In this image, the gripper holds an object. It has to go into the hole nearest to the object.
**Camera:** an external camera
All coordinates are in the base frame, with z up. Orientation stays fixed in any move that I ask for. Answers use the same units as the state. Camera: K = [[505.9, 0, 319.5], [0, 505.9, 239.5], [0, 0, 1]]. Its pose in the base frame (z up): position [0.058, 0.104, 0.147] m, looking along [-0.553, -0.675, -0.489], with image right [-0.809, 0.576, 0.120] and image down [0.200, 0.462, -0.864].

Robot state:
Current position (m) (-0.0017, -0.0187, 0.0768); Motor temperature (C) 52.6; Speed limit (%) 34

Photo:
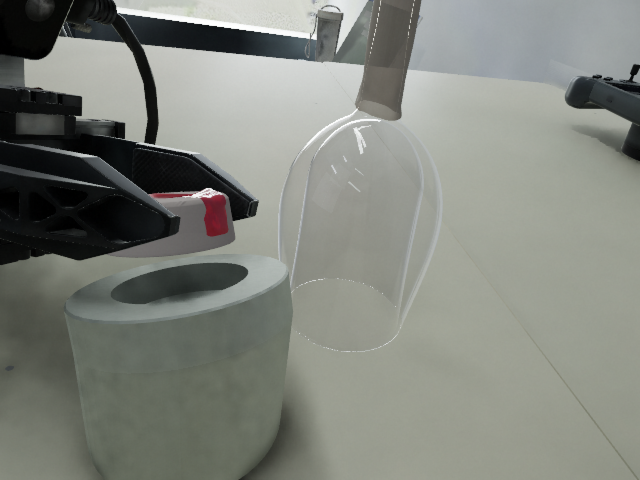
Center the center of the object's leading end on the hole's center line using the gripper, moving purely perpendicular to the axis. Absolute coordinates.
(-0.0011, -0.0130, 0.0790)
